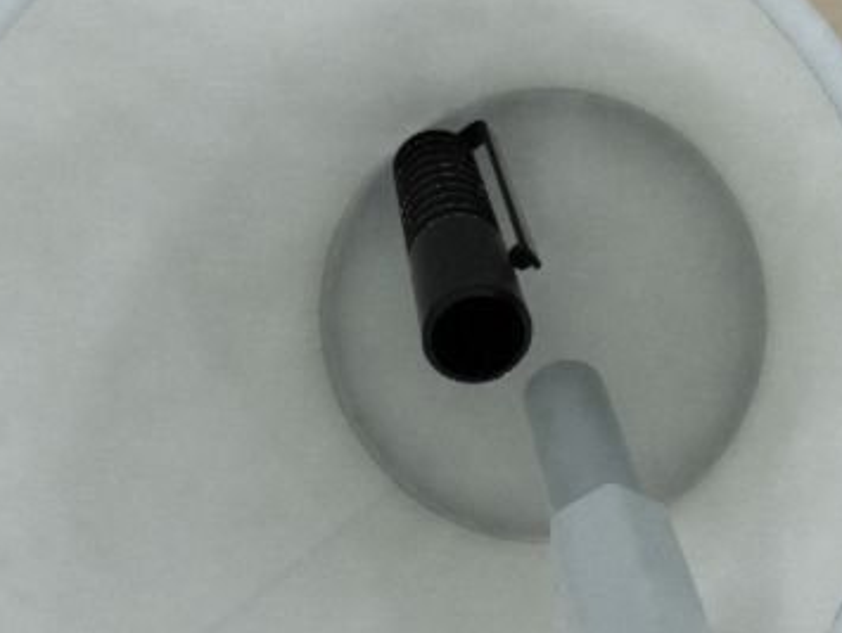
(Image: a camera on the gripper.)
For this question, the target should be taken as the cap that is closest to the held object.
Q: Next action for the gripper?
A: Tilt the held object's tail end 4.3° away from the camera, pivoting on its leading end. Shift the held object 7.0 mm left and 2.1 mm towards the camera. Then push it straight in.
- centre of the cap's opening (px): [478, 336]
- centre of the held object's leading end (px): [564, 398]
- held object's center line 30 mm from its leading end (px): [615, 560]
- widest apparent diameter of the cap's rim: 94 px
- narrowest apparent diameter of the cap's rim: 80 px
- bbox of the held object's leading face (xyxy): [522, 359, 607, 435]
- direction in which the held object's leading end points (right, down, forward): [-0.17, -0.35, 0.92]
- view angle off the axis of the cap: 30.9°
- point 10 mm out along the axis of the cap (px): [490, 384]
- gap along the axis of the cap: 13.4 mm
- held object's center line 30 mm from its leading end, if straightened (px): [624, 579]
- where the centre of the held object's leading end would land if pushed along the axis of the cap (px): [543, 334]
